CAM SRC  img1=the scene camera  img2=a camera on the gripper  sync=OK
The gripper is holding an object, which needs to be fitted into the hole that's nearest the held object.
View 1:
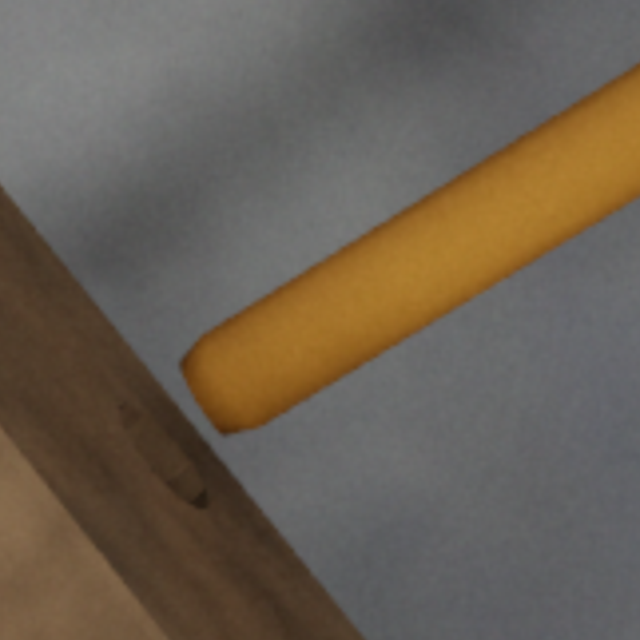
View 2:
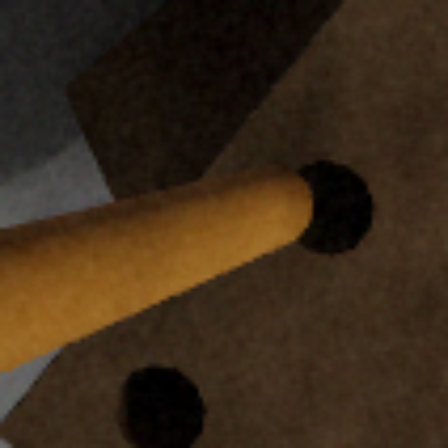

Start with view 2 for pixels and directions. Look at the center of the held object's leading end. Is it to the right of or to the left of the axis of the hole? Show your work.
Leading end at (277, 203), hole at (326, 208)
Gap along the axis ≈ 3.2 mm
Pushed straight in, it lands at (285, 194)
Its miss has a component of 41.1 px to the left
Scale that way ≈ 11.89 px/mm
Offset = 41.1 / 11.89 = 3.5 mm
Final answer: Left

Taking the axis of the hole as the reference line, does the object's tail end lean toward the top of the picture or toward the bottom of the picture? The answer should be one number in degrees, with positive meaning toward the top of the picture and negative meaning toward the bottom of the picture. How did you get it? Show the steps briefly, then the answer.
Leading end at (277, 203)
50 mm back along its center line: (128, 255)
If it were straight, that would be at (115, 392)
The difference has a component of 134.2 px toward the top of the picture
At about 15.66 px/mm, that's 134.2 / 15.66 = 8.6 mm
Its tail end leans asin(8.6 / 50) = 10° that way, so its leading end points toward the bottom of the picture
Final answer: 10

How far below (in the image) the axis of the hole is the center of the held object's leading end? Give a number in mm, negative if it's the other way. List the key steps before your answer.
Leading end at (277, 203), hole at (326, 208)
Gap along the axis ≈ 3.2 mm
Pushed straight in, it lands at (285, 194)
Its miss has a component of 11.8 px toward the top of the picture
Scale that way ≈ 11.94 px/mm
Offset = 11.8 / 11.94 = 1.0 mm
Final answer: -1.0
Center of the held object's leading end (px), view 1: (203, 398)
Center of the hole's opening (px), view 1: (164, 456)
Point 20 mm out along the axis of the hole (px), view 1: (418, 240)
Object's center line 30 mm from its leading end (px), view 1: (633, 134)
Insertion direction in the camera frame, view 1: [-0.74, 0.65, 0.19]
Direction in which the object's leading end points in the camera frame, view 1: [-0.84, 0.53, 0.12]
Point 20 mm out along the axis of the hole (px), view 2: (277, 271)
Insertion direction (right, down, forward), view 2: [0.17, -0.07, 0.98]
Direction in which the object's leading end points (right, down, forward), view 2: [0.16, 0.11, 0.98]
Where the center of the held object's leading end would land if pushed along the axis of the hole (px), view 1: (163, 431)

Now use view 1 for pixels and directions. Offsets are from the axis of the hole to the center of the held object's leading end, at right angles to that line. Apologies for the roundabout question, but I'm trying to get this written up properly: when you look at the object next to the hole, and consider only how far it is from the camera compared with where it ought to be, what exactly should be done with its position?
Move it closer to the camera
